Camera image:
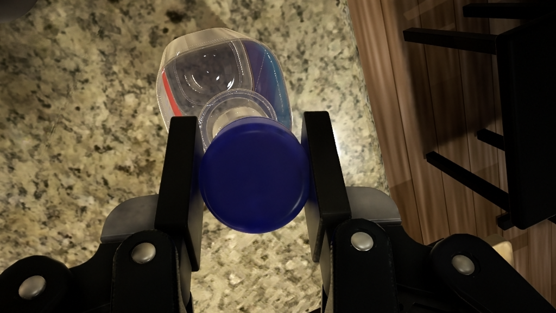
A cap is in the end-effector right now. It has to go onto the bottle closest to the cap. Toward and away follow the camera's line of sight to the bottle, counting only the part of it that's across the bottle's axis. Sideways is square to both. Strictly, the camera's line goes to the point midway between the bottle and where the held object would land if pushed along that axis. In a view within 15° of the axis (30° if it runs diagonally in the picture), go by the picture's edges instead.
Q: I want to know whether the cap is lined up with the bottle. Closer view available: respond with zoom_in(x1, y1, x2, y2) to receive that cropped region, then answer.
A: zoom_in(170, 90, 320, 240)
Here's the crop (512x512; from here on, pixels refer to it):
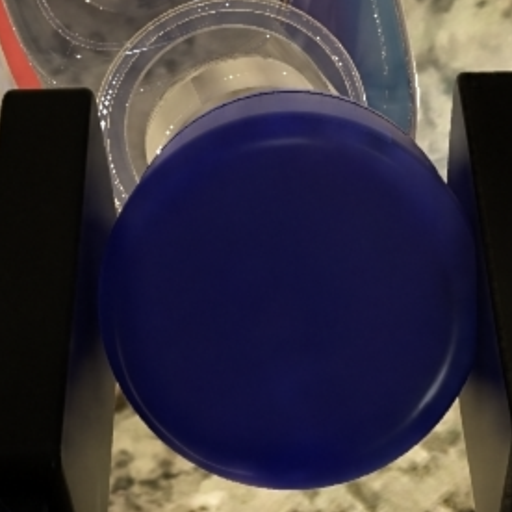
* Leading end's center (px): [292, 254]
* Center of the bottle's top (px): [260, 184]
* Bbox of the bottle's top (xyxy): [141, 69, 374, 293]
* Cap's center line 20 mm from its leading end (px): [293, 302]
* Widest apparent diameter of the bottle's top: 237 px
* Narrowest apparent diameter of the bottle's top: 219 px
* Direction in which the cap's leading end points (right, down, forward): [-0.06, -0.17, 0.98]
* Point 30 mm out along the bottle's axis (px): [319, 296]
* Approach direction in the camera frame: [-0.24, -0.35, 0.90]
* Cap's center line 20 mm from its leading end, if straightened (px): [340, 348]
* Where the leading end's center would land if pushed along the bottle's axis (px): [255, 182]
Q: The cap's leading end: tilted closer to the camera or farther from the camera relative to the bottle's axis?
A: Farther
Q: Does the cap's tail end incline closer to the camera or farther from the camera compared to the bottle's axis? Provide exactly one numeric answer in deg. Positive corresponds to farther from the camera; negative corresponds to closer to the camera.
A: -15
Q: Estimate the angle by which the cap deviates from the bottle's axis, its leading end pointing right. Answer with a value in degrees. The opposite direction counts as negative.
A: 5
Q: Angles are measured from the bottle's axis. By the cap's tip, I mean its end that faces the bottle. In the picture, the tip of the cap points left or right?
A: right
